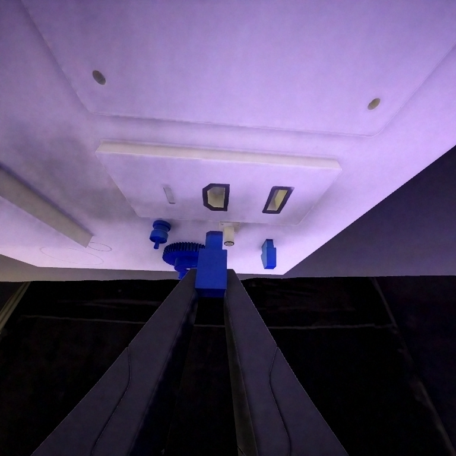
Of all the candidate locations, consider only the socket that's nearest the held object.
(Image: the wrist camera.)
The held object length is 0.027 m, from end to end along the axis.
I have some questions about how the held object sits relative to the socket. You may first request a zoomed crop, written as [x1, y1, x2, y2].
[120, 160, 290, 330]
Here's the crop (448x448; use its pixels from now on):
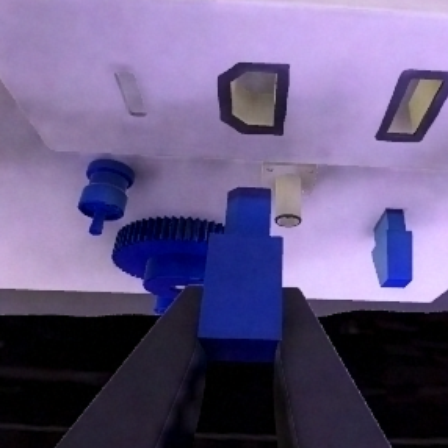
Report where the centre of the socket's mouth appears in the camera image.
(253, 102)
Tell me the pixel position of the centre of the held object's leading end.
(248, 208)
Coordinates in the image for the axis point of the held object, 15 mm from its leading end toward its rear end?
(244, 282)
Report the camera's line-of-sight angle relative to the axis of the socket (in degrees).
48
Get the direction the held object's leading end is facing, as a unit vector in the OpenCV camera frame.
[0.01, -0.85, 0.53]
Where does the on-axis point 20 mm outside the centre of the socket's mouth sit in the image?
(247, 175)
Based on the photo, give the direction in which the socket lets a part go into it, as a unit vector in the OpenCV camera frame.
[0.01, -0.85, 0.53]
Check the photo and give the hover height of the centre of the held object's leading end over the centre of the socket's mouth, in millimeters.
26.4
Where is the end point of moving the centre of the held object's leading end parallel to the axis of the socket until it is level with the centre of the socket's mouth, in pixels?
(255, 108)
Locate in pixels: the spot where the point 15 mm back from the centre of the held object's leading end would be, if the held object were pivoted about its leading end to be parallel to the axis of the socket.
(244, 282)
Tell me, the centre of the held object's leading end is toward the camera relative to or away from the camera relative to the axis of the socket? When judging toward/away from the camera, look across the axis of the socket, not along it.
away
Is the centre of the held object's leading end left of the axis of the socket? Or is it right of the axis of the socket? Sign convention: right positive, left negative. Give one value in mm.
0.7
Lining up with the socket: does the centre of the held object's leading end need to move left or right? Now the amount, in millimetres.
0.7 mm left
